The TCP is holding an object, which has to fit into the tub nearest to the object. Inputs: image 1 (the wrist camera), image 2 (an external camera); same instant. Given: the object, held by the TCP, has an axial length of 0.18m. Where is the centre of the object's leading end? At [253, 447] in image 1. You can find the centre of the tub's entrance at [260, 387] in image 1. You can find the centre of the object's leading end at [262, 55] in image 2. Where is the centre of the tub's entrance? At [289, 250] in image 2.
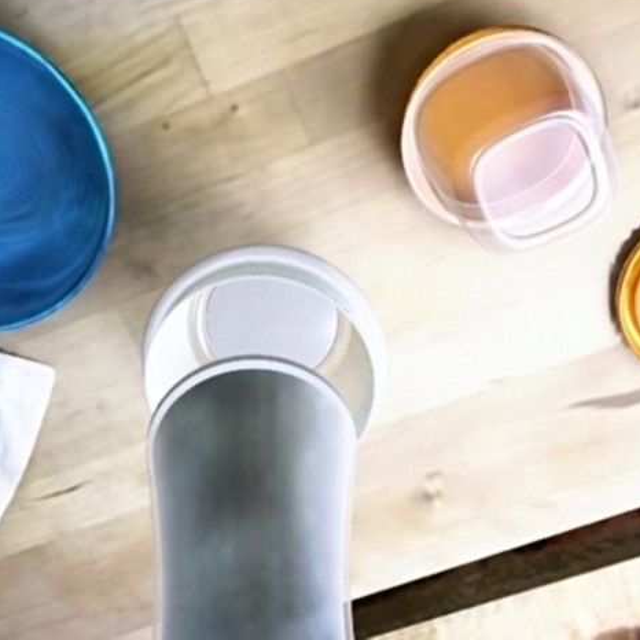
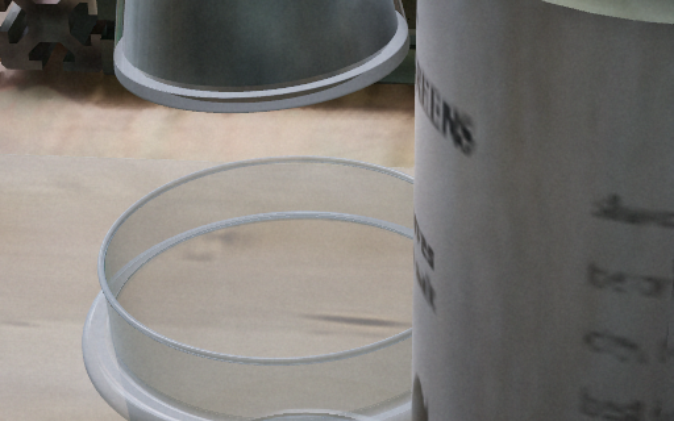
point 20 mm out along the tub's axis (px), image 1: [256, 413]
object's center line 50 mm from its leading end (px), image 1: [253, 563]
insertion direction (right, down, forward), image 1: [-0.01, -0.34, 0.94]
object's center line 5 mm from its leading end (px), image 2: [260, 33]
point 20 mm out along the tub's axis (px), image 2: [285, 172]
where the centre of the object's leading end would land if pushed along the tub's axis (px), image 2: [272, 258]
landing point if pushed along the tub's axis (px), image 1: [264, 375]
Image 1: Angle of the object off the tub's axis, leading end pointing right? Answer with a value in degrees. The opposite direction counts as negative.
-5
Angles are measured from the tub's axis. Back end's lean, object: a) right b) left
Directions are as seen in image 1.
a
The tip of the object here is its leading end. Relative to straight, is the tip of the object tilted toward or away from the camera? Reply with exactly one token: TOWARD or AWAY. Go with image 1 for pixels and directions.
TOWARD
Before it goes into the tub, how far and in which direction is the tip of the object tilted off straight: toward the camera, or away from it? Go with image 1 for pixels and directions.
2° toward the camera
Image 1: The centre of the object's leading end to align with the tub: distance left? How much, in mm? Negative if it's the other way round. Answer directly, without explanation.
1
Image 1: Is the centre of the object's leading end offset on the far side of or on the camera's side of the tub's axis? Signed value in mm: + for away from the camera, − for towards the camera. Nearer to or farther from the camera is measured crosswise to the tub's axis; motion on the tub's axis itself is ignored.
-5
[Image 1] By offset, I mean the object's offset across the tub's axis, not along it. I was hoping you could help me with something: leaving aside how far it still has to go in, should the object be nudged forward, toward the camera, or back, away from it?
back
